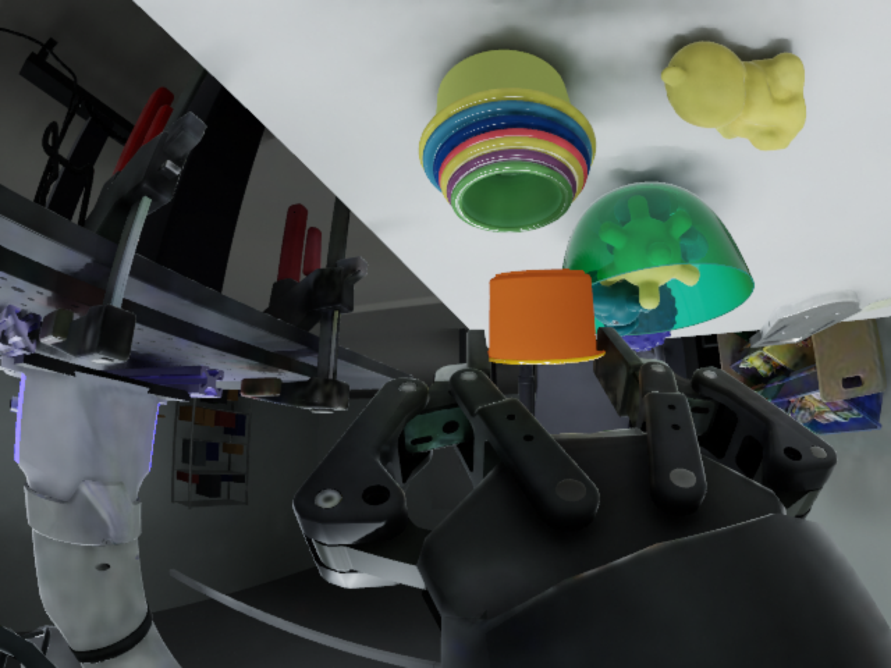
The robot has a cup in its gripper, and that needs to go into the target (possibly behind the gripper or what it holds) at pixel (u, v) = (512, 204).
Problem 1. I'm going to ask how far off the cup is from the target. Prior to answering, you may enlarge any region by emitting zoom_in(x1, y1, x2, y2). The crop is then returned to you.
zoom_in(380, 60, 690, 370)
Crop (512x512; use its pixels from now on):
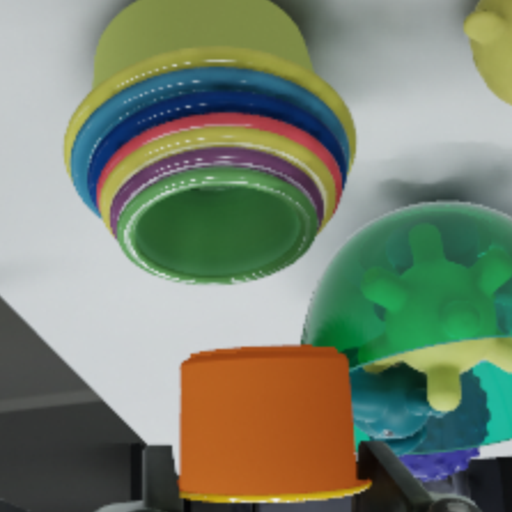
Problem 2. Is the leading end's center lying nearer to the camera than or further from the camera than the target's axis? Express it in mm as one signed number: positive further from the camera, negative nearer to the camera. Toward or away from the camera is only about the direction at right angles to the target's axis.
0
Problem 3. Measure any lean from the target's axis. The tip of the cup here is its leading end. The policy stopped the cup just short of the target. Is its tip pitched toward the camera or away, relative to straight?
Its tip is pitched toward the camera.
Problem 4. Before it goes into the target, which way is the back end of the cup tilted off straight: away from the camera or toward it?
The back end is tilted 19° away from the camera.
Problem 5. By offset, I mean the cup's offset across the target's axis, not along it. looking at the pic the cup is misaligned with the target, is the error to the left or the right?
to the right
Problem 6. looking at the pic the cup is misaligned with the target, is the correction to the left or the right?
to the left
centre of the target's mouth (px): (218, 238)
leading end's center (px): (263, 352)
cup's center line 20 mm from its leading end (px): (266, 432)
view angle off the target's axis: 56 degrees
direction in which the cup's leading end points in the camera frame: [-0.04, -1.00, -0.06]
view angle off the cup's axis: 85 degrees
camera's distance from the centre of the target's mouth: 18.5 cm
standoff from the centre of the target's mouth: 35 mm
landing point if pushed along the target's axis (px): (252, 234)
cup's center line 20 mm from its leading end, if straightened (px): (268, 429)
